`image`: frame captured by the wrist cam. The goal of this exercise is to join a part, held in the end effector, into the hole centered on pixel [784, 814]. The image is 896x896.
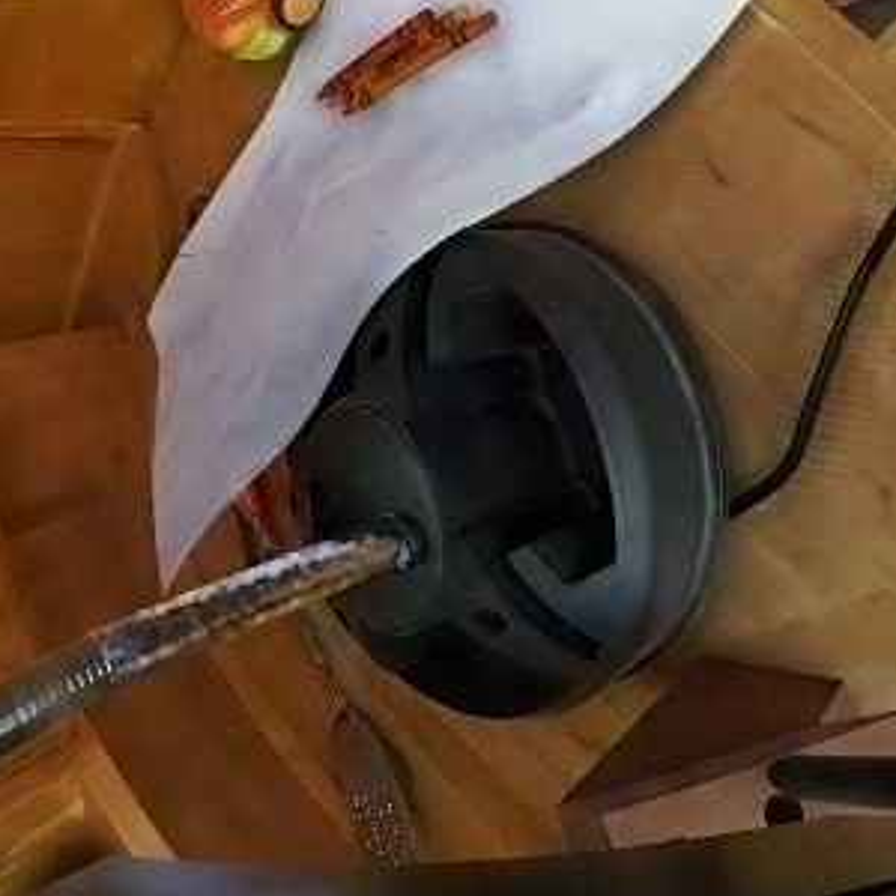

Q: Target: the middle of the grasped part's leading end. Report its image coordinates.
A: (771, 774)

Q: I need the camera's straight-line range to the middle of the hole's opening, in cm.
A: 19.5 cm

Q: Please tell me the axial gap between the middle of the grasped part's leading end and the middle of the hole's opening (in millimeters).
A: 2.9 mm

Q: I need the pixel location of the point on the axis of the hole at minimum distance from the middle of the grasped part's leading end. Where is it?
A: (789, 814)

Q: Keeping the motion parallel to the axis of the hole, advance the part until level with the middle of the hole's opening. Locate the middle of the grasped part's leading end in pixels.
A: (765, 774)

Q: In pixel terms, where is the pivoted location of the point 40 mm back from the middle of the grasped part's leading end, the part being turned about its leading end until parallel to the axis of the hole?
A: (865, 768)

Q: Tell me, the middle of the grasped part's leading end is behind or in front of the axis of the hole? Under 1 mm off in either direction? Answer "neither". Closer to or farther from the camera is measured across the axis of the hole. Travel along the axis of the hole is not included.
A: in front

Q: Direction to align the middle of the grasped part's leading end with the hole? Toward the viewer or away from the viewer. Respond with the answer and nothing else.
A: away

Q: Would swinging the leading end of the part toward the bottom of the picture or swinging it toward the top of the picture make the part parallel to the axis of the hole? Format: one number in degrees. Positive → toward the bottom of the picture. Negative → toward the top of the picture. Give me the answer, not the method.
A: 4

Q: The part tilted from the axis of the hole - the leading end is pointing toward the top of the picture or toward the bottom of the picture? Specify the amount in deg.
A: up, 4°

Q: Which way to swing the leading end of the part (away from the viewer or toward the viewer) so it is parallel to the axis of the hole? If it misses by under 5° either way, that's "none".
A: none

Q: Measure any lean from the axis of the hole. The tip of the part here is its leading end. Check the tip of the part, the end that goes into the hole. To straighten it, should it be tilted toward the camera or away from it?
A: Away from it
